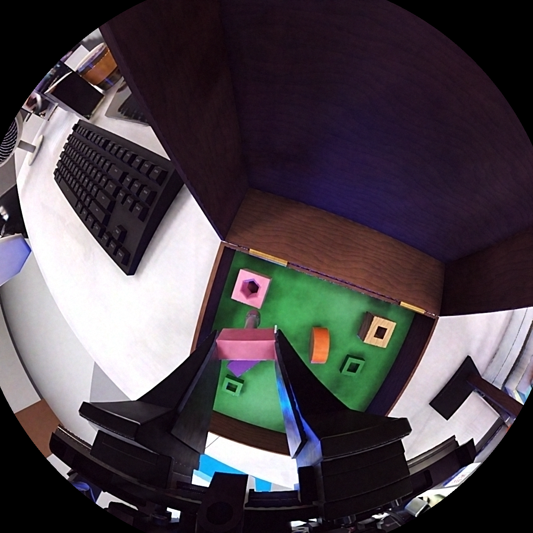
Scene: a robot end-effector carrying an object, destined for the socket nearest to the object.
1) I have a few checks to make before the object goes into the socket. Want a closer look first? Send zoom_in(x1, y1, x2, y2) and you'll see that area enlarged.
zoom_in(200, 260, 310, 370)
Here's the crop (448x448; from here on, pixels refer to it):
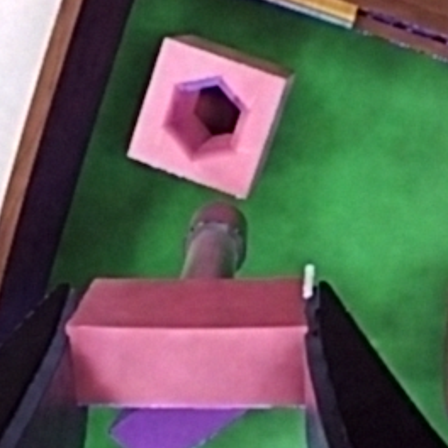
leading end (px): (219, 228)
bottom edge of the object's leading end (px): (219, 256)
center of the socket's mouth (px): (204, 119)

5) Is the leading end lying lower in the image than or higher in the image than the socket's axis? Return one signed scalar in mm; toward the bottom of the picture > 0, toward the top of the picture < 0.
+20.7

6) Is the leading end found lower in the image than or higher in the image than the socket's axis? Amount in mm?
lower, 20.7 mm
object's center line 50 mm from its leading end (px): (195, 331)
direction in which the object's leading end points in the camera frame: [0.00, -0.05, 1.00]
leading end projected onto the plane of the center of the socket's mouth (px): (225, 219)

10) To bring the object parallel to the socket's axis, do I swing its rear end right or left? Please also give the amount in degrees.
left, 6 degrees

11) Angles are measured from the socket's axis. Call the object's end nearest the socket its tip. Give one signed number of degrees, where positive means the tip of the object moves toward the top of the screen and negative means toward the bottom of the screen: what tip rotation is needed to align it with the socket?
-2

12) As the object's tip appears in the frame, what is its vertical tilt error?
Tip tilted up
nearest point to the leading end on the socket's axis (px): (197, 124)
